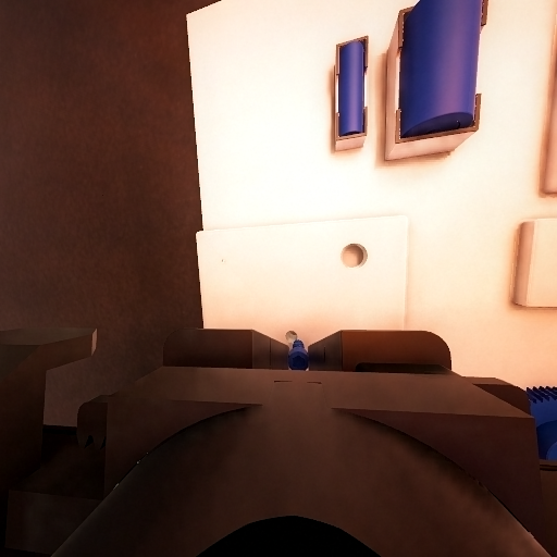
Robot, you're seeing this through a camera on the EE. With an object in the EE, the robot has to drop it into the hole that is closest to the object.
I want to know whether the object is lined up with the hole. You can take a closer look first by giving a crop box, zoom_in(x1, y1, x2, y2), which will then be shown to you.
zoom_in(250, 280, 360, 390)
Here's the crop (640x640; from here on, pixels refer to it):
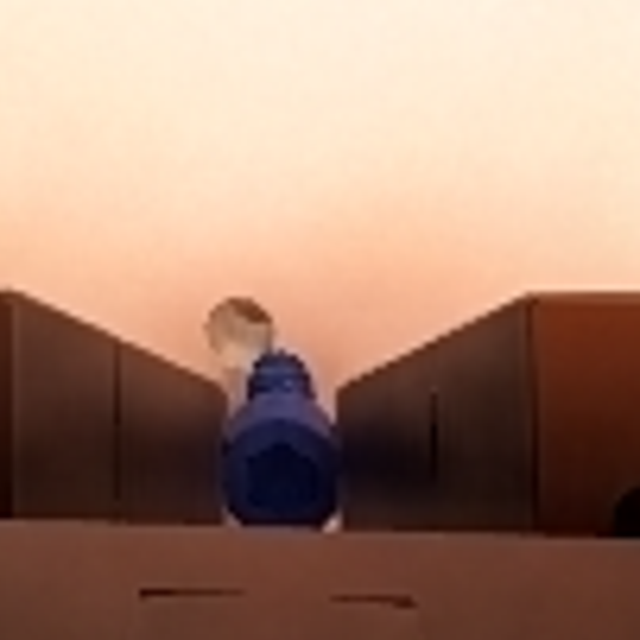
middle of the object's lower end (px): (280, 382)
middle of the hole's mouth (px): (239, 332)
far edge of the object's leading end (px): (269, 413)
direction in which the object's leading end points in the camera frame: [0.10, 0.00, 1.00]
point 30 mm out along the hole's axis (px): (187, 450)
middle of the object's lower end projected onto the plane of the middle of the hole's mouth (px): (284, 369)
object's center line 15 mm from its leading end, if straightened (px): (261, 442)
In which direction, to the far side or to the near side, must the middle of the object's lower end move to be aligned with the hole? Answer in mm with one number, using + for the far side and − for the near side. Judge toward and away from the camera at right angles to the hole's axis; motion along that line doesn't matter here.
-2.2
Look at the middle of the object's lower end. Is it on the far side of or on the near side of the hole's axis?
far side
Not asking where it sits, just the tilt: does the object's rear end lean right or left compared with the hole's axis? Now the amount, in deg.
right, 5.7°
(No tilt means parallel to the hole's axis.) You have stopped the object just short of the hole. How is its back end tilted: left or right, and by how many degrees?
Right, 5.7°
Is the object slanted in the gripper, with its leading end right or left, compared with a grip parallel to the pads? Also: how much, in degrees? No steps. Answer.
left, 0.5°
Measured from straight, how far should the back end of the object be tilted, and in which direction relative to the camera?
9.4°, away from the camera
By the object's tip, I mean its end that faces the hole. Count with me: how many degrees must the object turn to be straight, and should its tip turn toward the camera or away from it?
9.4 degrees, toward the camera.
